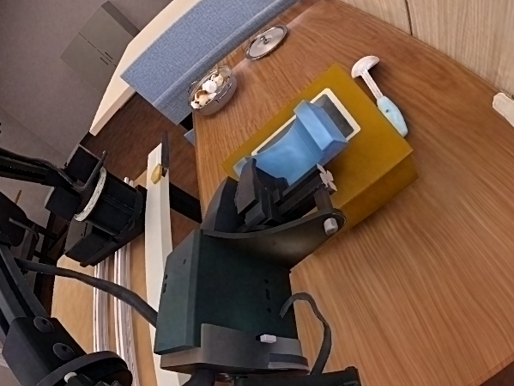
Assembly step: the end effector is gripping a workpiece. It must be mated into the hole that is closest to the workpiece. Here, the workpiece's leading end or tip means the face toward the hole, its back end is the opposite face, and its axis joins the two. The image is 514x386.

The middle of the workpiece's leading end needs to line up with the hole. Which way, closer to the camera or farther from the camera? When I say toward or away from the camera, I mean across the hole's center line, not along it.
Farther
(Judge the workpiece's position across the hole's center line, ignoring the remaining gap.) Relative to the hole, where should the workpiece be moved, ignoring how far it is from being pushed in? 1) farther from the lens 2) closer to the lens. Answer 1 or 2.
1
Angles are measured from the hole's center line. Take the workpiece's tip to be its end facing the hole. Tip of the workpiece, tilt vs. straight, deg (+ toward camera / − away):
4.6°
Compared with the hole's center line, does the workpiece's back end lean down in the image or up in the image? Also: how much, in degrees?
4.6 deg down
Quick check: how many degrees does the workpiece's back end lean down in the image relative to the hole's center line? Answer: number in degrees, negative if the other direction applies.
4.6
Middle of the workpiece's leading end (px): [301, 156]
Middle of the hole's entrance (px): [303, 142]
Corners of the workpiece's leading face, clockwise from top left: [257, 168], [322, 108], [351, 142], [279, 201]
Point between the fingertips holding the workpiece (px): [249, 179]
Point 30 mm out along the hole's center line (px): [289, 136]
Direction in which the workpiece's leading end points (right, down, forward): [0.44, 0.07, 0.89]
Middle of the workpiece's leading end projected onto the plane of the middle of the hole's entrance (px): [305, 157]
